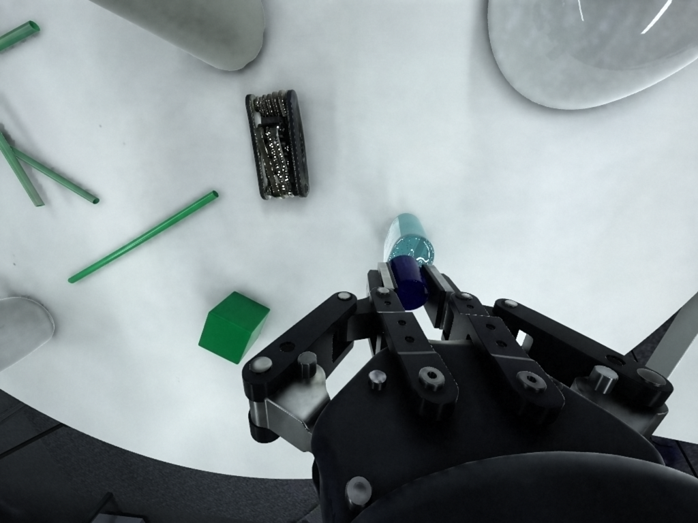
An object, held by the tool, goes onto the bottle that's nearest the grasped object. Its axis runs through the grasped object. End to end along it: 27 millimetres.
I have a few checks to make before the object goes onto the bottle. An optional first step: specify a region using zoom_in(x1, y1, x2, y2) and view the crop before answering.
zoom_in(360, 210, 460, 310)
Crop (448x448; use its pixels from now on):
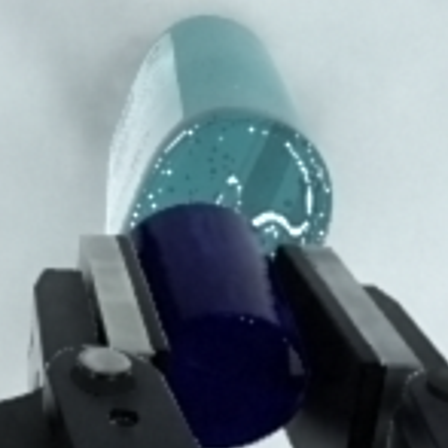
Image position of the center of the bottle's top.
(215, 267)
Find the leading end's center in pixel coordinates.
(191, 265)
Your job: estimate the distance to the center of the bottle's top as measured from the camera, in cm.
19.4 cm
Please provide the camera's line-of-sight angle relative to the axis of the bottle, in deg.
22.1
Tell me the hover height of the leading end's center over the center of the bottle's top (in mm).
15.5
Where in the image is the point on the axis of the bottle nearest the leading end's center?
(222, 306)
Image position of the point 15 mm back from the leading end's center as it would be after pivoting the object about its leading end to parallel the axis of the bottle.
(196, 307)
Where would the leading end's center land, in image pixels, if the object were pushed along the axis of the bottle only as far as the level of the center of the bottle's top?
(187, 228)
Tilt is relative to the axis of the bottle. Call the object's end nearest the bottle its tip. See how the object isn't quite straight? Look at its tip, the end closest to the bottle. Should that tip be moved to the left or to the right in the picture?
Right
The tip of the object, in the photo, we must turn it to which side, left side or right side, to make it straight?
right
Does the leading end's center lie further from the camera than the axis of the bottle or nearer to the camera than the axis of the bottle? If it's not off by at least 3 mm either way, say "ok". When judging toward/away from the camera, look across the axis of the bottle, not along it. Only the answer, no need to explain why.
nearer
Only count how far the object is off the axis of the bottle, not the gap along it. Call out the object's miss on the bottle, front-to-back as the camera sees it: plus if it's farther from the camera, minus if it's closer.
-7.0 mm
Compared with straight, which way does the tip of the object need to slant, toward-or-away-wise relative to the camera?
Away from the camera
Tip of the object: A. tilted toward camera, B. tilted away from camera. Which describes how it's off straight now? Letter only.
A
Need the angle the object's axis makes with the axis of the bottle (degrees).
14.3
